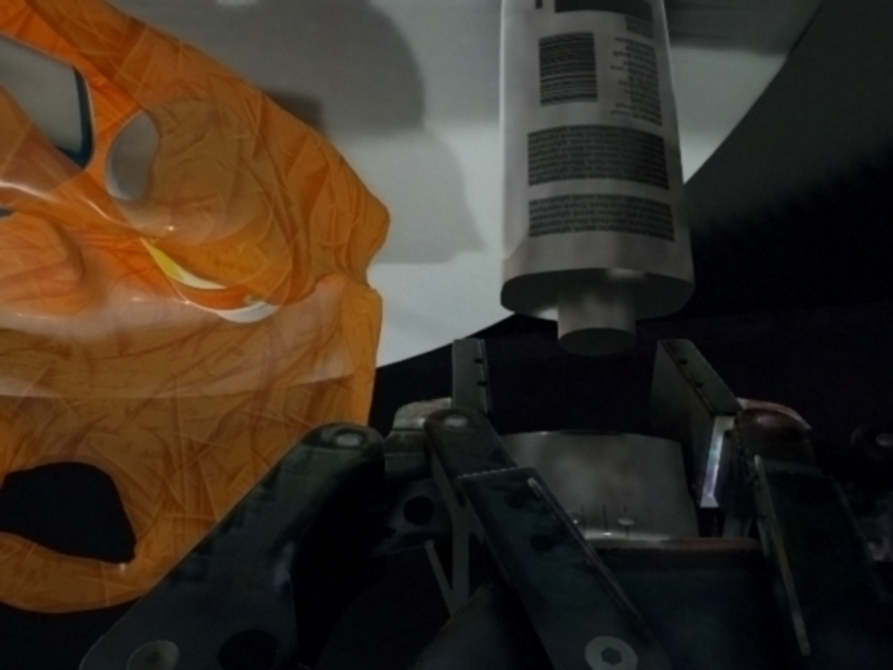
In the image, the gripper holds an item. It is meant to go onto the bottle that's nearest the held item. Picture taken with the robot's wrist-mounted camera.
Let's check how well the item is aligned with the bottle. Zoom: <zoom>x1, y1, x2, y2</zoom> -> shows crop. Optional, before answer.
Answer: <zoom>370, 270, 700, 600</zoom>
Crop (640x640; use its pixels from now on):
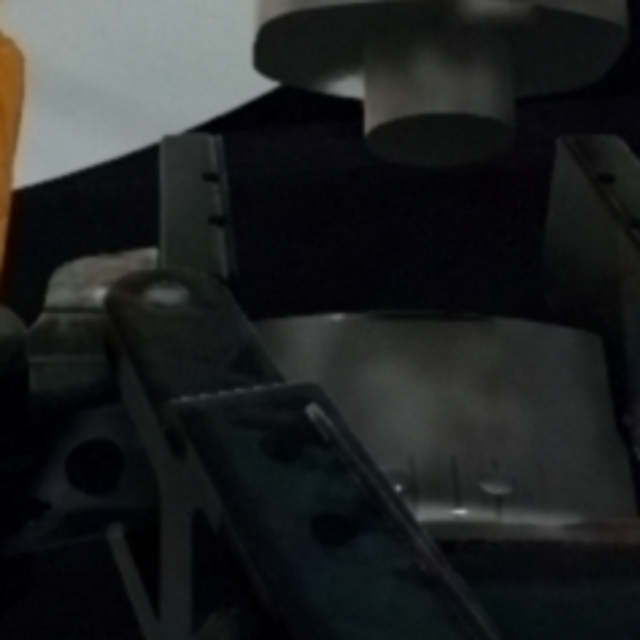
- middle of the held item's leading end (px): (399, 359)
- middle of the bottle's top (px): (440, 141)
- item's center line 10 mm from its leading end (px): (405, 445)
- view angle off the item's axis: 70.2°
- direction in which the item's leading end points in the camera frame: [0.02, -0.87, 0.49]
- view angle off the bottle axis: 68.5°
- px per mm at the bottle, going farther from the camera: 3.0

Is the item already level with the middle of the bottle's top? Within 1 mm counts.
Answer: no
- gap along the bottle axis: 27 mm
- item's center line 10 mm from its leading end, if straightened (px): (402, 448)
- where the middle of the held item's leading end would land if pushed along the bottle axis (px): (391, 142)

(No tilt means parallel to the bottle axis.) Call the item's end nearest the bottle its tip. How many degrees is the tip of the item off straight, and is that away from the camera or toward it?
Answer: 7.2°, away from the camera

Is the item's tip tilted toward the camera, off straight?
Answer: No.

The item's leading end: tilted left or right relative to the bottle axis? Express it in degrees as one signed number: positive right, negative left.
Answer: -2.0
